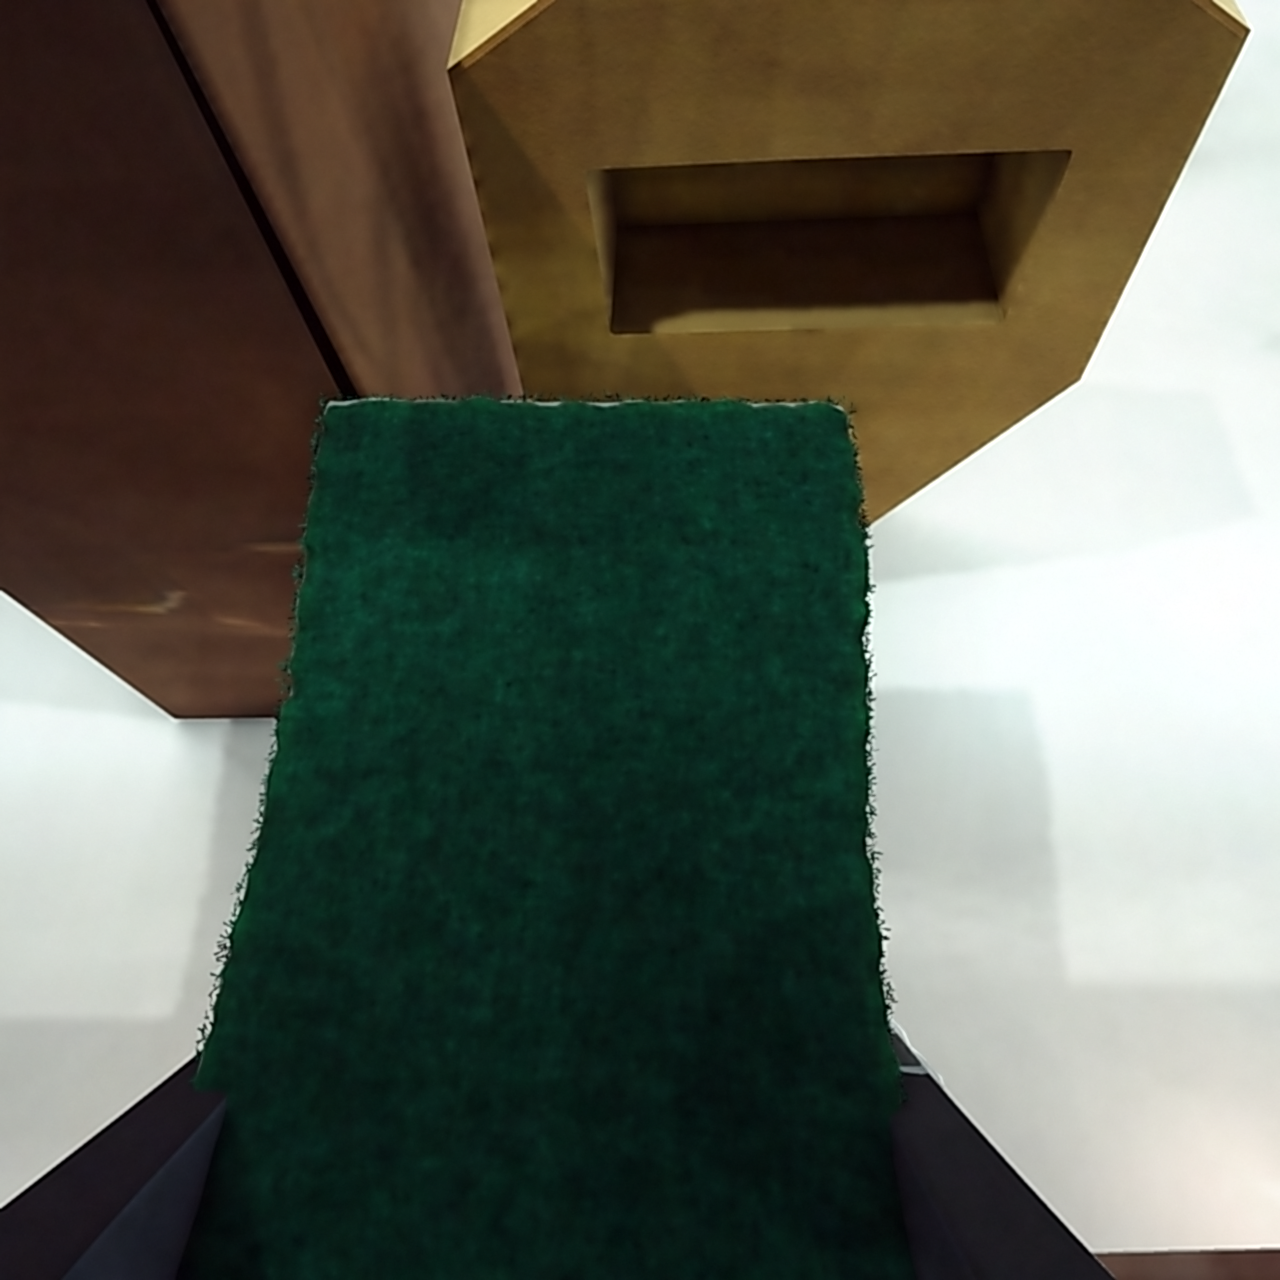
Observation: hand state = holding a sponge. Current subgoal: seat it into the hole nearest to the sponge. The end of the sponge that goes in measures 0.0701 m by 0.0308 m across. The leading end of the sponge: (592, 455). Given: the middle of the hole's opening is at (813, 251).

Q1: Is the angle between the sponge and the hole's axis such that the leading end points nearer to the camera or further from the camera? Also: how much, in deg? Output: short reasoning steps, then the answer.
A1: Leading end at (592, 455)
50 mm back along its center line: (573, 798)
If it were straight, that would be at (570, 787)
The difference has a component of 13.7 px further from the camera
At about 3.17 px/mm, that's 13.7 / 3.17 = 4.3 mm
Its back end leans asin(4.3 / 50) = 5° that way, so its leading end points nearer to the camera
Answer: 5 deg nearer

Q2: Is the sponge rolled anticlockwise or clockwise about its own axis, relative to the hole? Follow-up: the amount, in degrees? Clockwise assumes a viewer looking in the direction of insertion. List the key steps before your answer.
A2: Across its leading end, its midline runs from (355, 453) to (832, 458)
Matched to the hole, that would run from (358, 459) to (834, 451)
So it's rolled about 3° clockwise
Answer: 3 deg clockwise

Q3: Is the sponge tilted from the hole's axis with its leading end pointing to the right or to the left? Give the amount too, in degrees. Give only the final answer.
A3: 0 deg

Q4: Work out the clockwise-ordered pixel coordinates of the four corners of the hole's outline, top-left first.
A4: (585, 168), (1073, 147), (1008, 323), (605, 334)

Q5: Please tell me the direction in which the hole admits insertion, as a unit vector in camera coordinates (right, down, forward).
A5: [0.03, -0.87, 0.49]

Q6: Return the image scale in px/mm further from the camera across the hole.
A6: 5.3

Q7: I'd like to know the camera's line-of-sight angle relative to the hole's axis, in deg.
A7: 38

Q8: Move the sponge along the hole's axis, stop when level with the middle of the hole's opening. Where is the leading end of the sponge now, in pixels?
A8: (605, 264)
